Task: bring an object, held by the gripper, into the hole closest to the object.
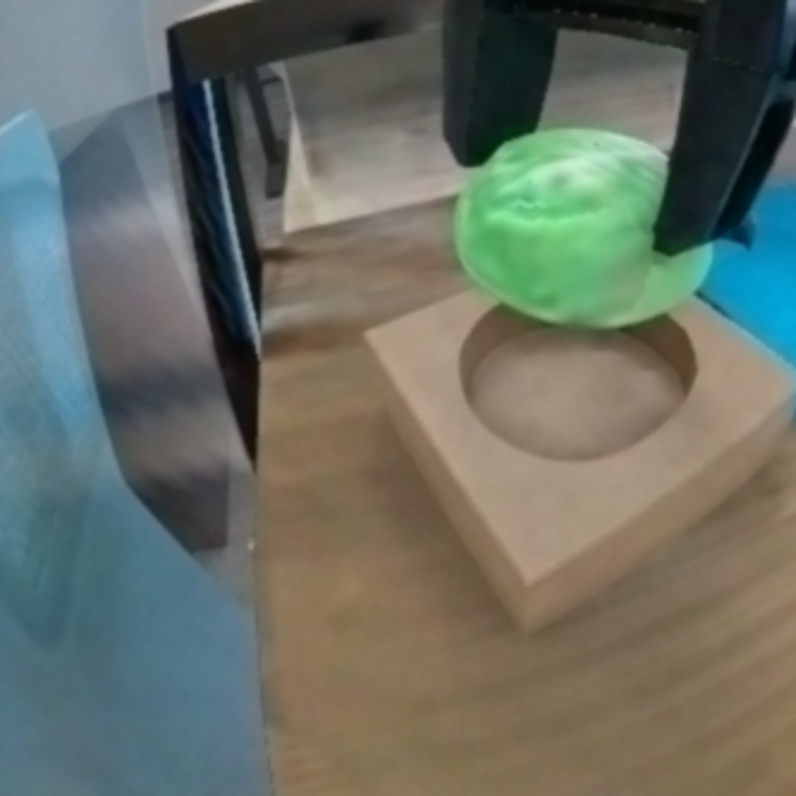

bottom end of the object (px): (581,248)
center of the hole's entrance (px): (576,357)
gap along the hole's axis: 28.8 mm
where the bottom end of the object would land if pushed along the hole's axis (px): (578,336)

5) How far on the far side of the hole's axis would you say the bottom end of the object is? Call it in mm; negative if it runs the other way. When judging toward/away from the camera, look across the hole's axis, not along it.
+8.3

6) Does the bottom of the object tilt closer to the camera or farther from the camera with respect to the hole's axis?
closer

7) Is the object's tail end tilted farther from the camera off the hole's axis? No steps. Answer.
yes
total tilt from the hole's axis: 6°
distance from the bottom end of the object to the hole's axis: 8.3 mm
